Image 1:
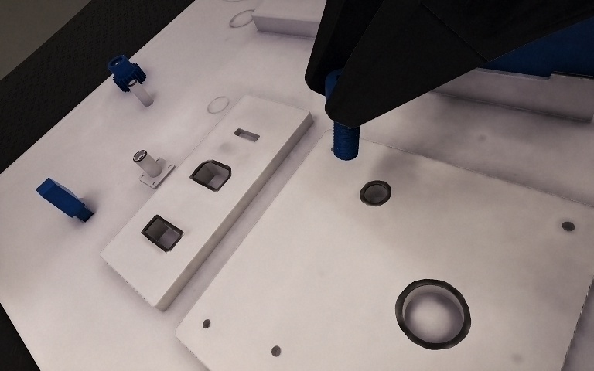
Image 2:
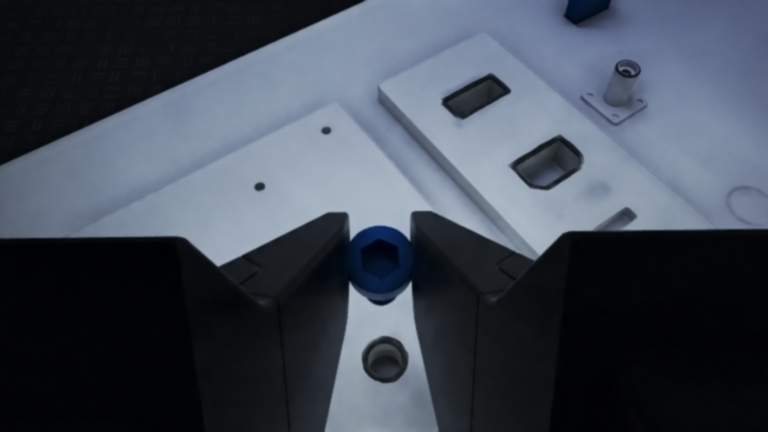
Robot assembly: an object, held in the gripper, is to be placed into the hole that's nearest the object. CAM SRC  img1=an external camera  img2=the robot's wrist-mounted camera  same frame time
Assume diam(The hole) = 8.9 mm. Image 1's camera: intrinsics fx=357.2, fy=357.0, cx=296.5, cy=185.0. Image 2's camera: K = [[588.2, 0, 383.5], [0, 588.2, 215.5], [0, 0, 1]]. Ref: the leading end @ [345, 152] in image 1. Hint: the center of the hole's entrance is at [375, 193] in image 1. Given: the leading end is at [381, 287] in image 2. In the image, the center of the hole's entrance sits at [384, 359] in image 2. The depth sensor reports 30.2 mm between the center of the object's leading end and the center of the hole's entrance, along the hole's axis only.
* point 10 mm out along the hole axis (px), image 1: [371, 178]
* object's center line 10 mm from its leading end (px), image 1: [346, 129]
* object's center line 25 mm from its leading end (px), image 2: [380, 262]
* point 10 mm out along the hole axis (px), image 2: [384, 345]
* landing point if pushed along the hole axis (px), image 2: [383, 336]
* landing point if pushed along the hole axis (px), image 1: [361, 200]
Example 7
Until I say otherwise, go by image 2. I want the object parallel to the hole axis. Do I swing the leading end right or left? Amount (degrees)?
0 degrees
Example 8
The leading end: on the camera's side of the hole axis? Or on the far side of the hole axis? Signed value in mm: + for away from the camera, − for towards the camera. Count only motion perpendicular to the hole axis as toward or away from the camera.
6
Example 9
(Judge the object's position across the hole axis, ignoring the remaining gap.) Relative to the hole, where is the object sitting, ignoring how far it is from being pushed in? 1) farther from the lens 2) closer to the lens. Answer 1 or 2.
1
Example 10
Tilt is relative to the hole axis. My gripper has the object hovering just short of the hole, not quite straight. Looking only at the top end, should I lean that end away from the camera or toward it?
Away from the camera.
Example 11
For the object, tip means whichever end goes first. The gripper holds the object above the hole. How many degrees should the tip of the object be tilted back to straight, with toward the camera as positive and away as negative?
+15°
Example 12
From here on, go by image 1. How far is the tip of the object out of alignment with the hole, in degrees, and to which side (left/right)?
14 degrees, left
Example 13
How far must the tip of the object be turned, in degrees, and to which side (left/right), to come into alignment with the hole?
14 degrees, right
